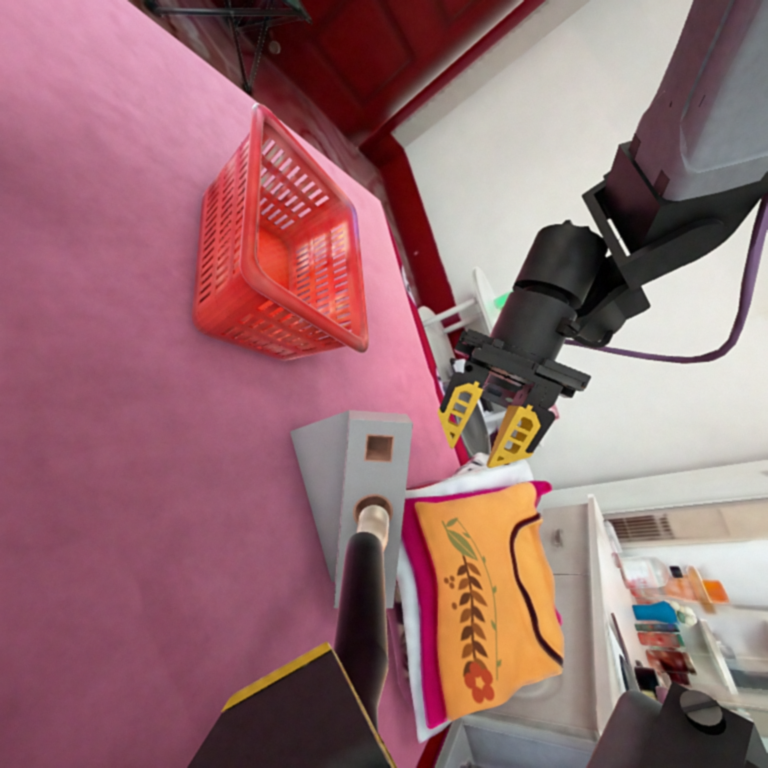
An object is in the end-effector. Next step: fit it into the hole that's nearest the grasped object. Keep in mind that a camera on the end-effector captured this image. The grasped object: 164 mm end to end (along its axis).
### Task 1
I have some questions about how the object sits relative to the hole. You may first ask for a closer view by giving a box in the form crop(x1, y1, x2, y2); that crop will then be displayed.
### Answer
crop(280, 450, 430, 600)
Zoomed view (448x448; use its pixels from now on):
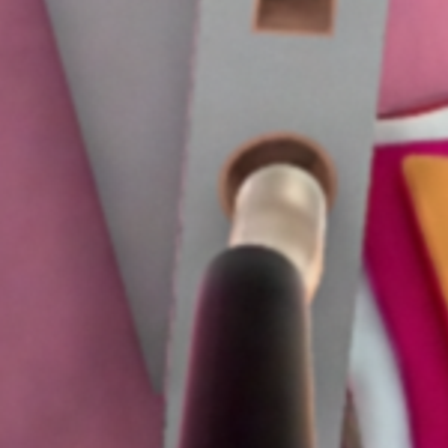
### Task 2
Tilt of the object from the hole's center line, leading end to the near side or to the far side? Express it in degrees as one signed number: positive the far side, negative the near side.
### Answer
3
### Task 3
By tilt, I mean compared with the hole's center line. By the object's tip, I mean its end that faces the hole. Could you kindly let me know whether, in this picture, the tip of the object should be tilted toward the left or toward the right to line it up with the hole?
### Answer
The tip should be tilted toward the left.
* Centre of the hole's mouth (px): x=278, y=186
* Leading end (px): x=280, y=203
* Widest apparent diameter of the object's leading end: 87 px
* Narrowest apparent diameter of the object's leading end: 82 px
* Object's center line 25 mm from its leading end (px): x=279, y=255
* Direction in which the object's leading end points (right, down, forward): [-0.02, -0.10, 1.00]
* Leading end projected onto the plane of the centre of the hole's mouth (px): x=278, y=187
